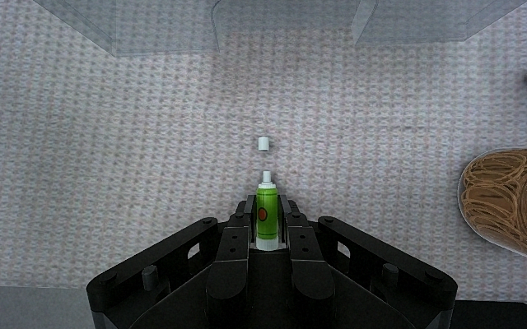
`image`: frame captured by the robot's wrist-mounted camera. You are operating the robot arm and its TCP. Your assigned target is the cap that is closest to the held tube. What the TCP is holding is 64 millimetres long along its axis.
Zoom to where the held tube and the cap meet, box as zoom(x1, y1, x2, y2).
zoom(210, 140, 310, 240)
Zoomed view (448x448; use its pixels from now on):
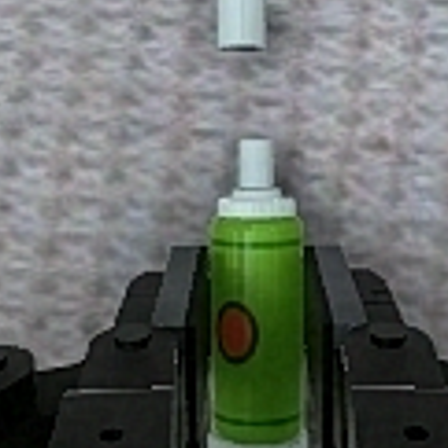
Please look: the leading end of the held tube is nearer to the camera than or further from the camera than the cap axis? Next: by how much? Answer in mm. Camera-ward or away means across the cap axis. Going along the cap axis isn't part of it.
Hard to tell from this view: somewhere between 25.0 mm nearer and 2.0 mm further. A closer look or another angle would help.
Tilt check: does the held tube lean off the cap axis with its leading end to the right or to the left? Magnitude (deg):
0 deg
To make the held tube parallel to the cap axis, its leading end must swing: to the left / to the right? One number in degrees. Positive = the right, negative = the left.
0
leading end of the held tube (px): (255, 140)
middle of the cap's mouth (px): (241, 48)
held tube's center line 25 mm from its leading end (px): (256, 271)
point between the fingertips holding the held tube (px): (257, 308)
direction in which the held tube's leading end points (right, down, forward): [-0.01, -1.00, 0.04]
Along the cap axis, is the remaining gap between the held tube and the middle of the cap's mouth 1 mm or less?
no
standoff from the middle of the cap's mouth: 18.1 mm
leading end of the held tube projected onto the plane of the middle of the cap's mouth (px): (254, 46)
